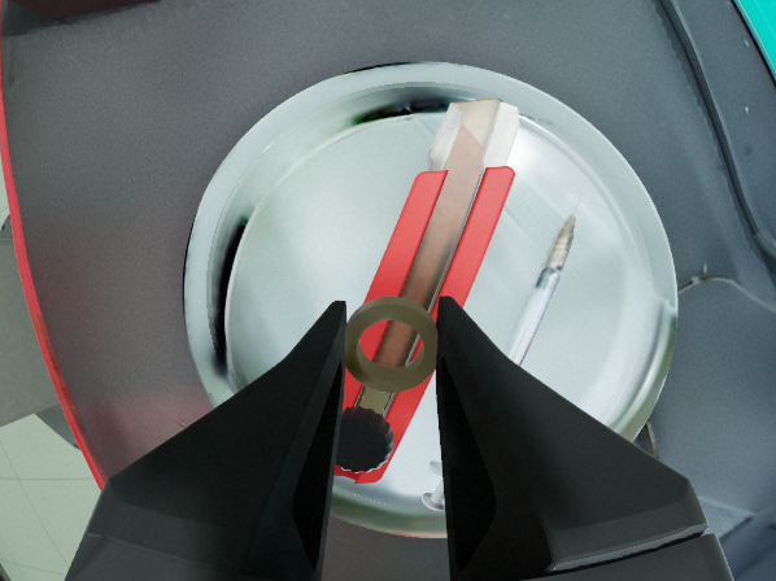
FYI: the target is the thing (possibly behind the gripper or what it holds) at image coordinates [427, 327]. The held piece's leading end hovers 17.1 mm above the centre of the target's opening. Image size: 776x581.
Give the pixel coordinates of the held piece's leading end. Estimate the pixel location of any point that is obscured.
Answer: (391, 339)

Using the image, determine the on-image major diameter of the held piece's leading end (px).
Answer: 94

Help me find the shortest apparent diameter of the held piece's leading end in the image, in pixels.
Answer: 84

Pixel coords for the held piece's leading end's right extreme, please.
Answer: (438, 338)

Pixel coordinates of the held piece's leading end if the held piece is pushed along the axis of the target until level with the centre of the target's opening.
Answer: (397, 324)

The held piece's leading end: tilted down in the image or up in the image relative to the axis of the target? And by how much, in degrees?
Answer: 8° up
